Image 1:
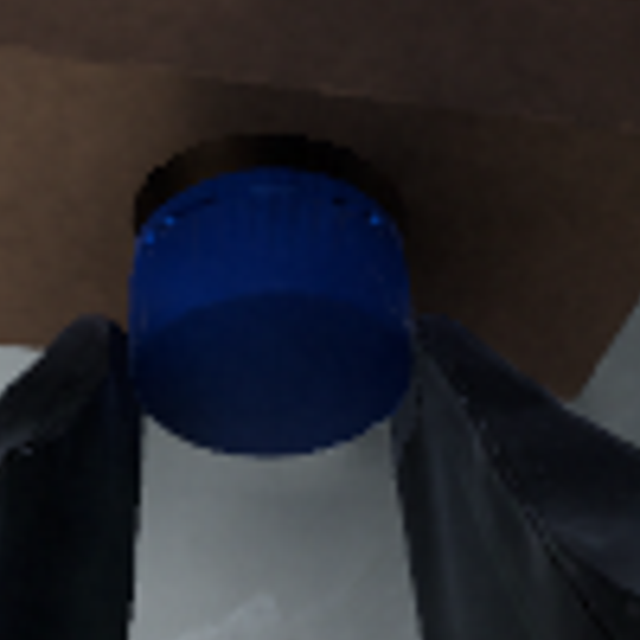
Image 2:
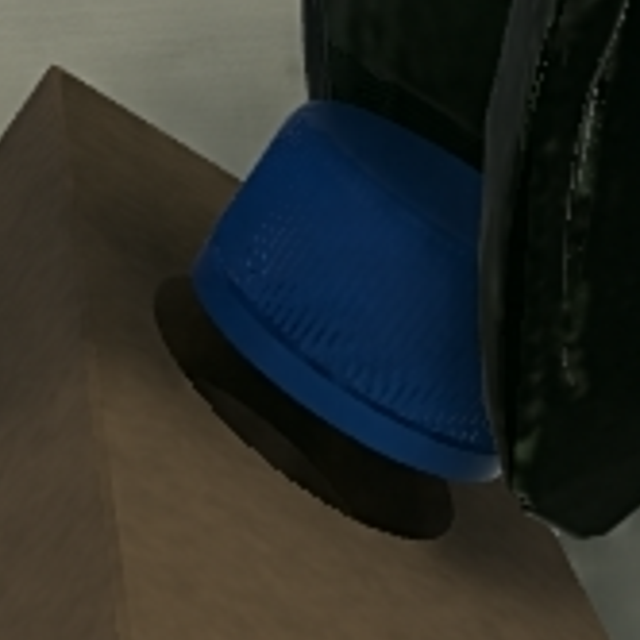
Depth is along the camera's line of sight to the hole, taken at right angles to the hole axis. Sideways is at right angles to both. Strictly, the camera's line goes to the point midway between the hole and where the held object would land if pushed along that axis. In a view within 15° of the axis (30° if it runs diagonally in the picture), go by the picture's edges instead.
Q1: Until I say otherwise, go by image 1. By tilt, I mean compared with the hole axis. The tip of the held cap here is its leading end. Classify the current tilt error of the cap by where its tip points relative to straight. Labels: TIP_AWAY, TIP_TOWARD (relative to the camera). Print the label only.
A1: TIP_AWAY
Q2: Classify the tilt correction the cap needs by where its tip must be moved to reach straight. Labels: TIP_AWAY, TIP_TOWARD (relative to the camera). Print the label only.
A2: TIP_TOWARD
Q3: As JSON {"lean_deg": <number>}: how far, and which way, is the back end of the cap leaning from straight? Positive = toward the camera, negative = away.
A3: {"lean_deg": 5}
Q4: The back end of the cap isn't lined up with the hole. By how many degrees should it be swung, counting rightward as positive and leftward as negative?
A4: -3°
